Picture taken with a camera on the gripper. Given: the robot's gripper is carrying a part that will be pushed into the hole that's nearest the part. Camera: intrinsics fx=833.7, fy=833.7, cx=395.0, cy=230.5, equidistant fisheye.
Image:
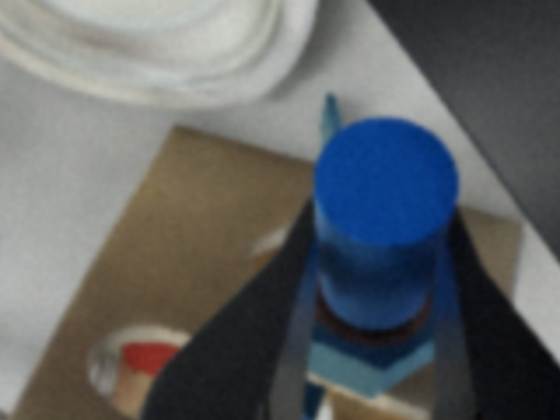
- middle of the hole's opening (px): (368, 289)
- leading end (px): (375, 277)
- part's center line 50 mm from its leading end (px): (384, 199)
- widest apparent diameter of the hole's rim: 112 px
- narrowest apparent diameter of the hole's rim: 90 px
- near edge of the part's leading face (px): (358, 328)
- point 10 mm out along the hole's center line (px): (375, 269)
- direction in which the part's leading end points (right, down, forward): [-0.06, 0.38, 0.92]
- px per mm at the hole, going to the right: 3.6
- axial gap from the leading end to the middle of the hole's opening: 8.7 mm
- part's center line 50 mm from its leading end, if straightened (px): (422, 150)
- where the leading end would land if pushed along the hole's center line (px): (368, 295)
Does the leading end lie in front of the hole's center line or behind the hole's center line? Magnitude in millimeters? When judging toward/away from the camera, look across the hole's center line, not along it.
in front, 1.8 mm
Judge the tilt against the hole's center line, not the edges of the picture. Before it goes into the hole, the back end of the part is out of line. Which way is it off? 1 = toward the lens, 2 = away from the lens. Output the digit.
1
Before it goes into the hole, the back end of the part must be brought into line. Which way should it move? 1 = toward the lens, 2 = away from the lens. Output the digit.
2
